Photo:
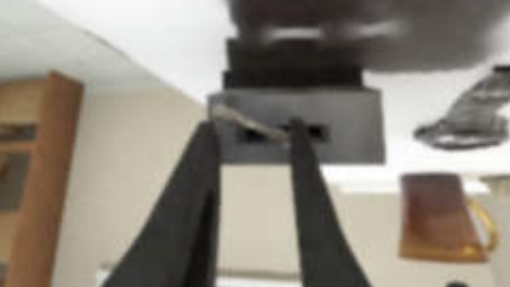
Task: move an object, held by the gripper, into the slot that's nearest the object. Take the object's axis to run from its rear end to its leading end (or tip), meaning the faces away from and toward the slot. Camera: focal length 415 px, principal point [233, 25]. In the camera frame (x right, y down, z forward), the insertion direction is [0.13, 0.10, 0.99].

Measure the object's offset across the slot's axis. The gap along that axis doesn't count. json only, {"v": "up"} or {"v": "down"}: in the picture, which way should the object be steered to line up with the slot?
{"v": "down"}
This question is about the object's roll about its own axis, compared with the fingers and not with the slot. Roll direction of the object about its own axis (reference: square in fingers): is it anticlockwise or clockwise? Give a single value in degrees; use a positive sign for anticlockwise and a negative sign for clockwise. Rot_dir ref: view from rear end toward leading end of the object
-23
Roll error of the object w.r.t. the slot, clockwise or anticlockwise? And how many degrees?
Clockwise, 23°
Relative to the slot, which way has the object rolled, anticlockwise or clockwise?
Clockwise
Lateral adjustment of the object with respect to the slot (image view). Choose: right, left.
Right
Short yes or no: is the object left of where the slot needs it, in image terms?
Yes
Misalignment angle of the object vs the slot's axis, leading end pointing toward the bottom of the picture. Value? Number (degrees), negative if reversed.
6
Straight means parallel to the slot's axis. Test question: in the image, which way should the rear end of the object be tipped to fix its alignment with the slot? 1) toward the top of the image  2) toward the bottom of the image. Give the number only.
2
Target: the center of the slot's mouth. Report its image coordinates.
[282, 134]
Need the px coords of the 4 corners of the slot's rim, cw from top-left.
[242, 127], [322, 126], [323, 141], [242, 142]
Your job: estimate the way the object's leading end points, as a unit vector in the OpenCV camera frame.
[0.14, 0.21, 0.97]
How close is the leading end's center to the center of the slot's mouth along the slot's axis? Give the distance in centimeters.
Can't tell exactly when looking along the axis: probably 0.00 to 1.30 cm. A look from the side would help.
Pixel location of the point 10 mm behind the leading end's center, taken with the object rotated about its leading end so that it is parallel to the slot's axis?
[251, 130]
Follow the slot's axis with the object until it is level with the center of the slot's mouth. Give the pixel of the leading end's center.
[255, 122]
